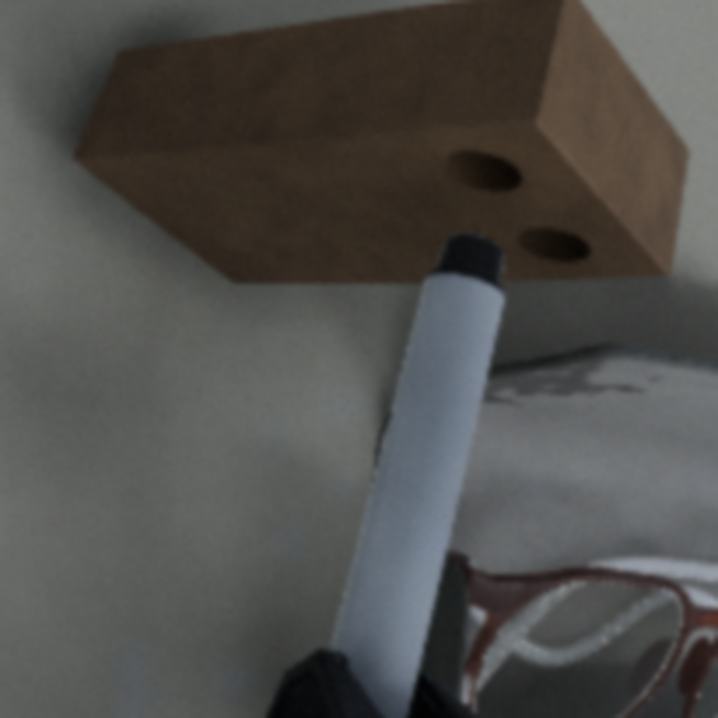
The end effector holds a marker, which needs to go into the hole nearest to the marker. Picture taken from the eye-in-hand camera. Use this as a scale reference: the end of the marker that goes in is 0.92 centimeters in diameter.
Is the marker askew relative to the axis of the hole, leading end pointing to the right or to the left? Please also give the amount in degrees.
0°
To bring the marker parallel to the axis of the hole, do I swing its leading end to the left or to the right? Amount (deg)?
0°
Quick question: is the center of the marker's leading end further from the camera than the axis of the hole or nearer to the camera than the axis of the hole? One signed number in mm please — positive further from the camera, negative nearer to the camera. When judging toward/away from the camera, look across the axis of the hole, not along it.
-6.7
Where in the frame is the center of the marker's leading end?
[475, 245]
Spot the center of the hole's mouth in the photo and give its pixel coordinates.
[482, 171]
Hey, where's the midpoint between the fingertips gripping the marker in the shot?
[360, 668]
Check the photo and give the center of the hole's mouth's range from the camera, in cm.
16.2 cm
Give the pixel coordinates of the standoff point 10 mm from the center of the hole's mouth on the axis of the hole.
[464, 242]
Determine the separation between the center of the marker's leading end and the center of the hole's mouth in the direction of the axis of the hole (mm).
13.0 mm
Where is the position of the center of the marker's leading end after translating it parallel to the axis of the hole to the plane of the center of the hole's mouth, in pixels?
[498, 149]
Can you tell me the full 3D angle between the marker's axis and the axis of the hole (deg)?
1°
